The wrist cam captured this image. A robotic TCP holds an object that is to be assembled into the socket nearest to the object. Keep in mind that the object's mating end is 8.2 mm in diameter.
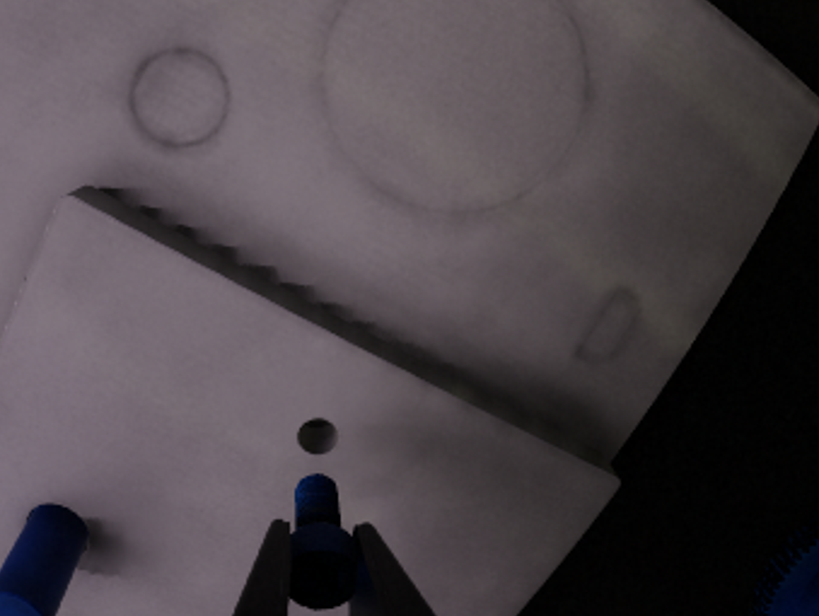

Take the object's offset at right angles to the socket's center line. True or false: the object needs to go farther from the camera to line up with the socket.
True
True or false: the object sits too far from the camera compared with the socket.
False
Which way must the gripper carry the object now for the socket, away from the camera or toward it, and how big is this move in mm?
Away from the camera, 3 mm.
